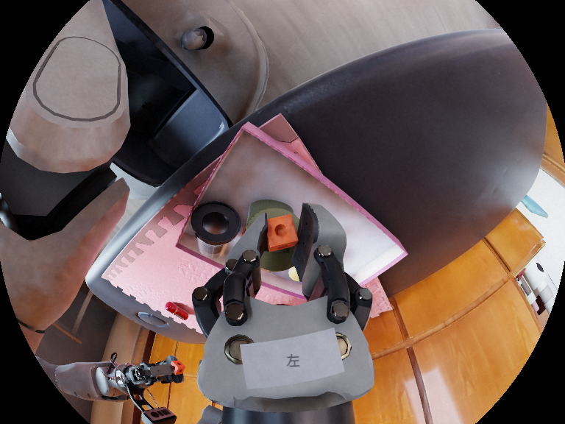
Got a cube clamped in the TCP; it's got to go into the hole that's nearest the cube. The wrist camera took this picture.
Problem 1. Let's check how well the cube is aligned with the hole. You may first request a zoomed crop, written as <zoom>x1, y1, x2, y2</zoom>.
<zoom>230, 190, 330, 290</zoom>
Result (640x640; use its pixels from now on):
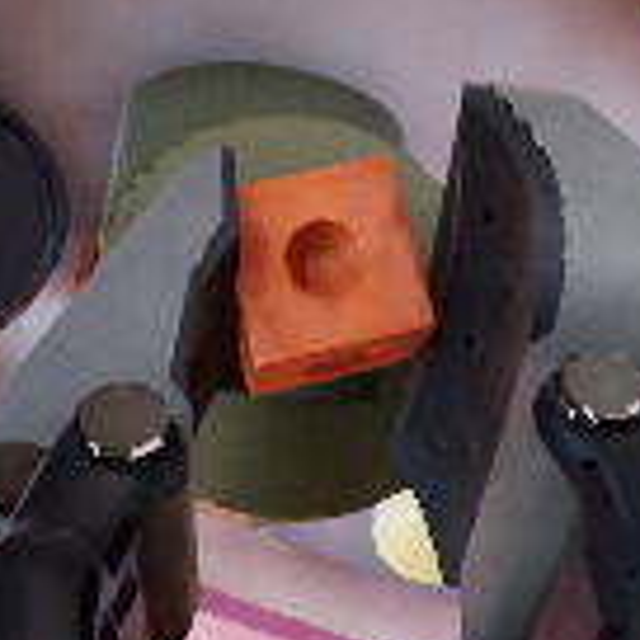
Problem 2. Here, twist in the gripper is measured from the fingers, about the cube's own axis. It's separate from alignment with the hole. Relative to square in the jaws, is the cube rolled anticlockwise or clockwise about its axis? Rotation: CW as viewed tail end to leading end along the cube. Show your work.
Across its leading end, its midline runs from (230, 318) to (388, 283)
Square in the fingers, that would run from (228, 298) to (391, 303)
So it's rolled about 15° anticlockwise
So: anticlockwise
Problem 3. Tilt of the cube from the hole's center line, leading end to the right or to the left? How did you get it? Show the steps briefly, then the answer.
Leading end at (310, 301)
10 mm back along its center line: (317, 280)
If it were straight, that would be at (326, 284)
The difference has a component of 8.8 px to the left
At about 8.66 px/mm, that's 8.8 / 8.66 = 1.0 mm
Its tail end leans asin(1.0 / 10) = 6° that way, so its leading end points to the right
So: right
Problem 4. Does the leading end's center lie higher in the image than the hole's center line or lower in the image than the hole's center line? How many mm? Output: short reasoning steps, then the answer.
Leading end at (310, 301), hole at (297, 311)
Gap along the axis ≈ 18.4 mm
Pushed straight in, it lands at (285, 326)
Its miss has a component of 15.6 px toward the bottom of the picture
Scale that way ≈ 7.26 px/mm
Offset = 15.6 / 7.26 = 2.1 mm
So: lower, 2.1 mm
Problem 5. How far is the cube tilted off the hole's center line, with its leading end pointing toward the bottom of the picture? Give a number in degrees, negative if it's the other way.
+2
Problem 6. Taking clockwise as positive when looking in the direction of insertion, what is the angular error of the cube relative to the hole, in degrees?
-17°
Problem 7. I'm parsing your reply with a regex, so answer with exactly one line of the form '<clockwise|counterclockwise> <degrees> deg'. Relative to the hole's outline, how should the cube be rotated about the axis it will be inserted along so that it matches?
clockwise 17 deg
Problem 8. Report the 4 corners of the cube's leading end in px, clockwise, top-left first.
(212, 241), (368, 208), (409, 360), (249, 397)
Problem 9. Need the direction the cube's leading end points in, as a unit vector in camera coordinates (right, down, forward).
[-0.10, 0.35, 0.93]
